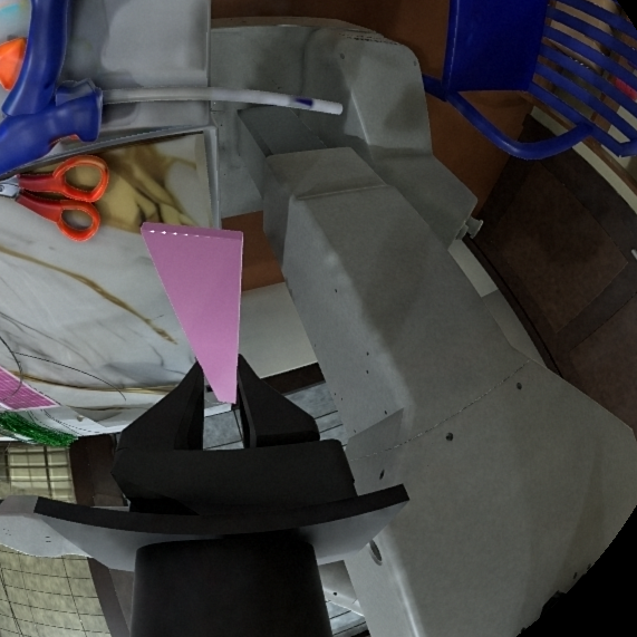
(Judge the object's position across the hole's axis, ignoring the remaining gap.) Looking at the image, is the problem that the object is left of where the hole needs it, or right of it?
It's right of it.
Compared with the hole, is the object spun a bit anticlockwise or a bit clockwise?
clockwise
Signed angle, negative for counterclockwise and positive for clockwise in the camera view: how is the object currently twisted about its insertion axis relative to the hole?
21°
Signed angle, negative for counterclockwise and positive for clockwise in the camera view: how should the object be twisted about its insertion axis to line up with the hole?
-21°
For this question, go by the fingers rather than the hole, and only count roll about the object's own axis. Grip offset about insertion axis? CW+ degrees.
+12°
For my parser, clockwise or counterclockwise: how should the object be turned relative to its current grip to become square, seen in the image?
counterclockwise
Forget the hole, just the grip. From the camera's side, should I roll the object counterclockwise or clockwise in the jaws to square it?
counterclockwise
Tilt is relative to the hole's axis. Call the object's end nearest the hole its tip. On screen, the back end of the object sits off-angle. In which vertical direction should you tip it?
Down
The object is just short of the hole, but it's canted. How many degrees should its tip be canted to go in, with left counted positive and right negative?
+2°
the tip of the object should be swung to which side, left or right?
left
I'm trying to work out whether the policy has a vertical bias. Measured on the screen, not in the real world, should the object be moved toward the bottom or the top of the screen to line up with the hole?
Top
